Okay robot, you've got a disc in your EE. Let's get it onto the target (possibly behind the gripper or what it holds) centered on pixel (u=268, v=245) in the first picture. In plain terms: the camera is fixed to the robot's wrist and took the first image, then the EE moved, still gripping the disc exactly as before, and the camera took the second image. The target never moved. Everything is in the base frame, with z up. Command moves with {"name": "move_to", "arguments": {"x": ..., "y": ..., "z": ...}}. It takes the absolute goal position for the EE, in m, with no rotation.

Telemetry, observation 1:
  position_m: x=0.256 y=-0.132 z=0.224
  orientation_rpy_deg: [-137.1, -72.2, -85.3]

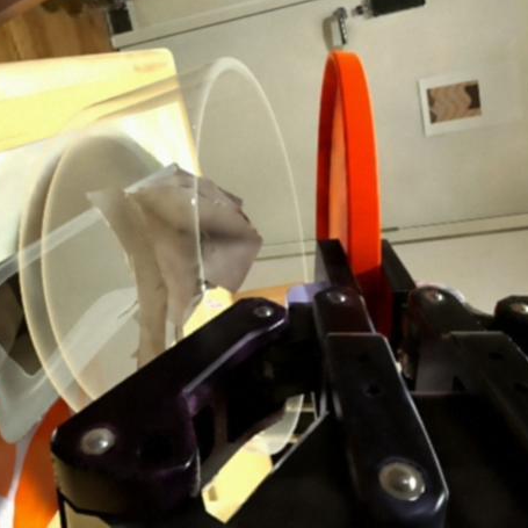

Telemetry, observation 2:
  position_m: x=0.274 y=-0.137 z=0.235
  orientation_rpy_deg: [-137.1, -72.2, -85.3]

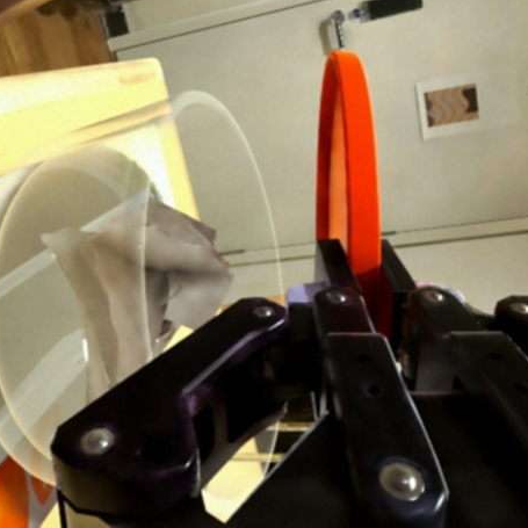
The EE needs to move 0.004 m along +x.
{"name": "move_to", "arguments": {"x": 0.278, "y": -0.137, "z": 0.235}}

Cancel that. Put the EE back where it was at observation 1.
{"name": "move_to", "arguments": {"x": 0.256, "y": -0.132, "z": 0.224}}
